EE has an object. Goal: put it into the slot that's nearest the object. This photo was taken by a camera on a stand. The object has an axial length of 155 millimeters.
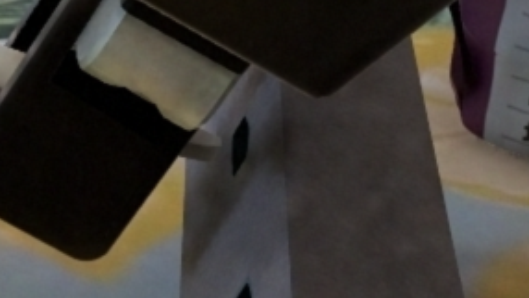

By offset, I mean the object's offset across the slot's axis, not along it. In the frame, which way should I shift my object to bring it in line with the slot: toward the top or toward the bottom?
top
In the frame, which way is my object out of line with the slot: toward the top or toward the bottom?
bottom
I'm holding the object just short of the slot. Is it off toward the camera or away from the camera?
It's off away from the camera.
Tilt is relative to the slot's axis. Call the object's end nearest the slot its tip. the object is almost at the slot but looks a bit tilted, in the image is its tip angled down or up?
its tip is angled up.
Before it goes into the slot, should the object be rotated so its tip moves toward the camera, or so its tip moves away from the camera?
It should be rotated so its tip moves away from the camera.
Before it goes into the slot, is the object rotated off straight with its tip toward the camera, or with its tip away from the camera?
It's rotated with its tip toward the camera.
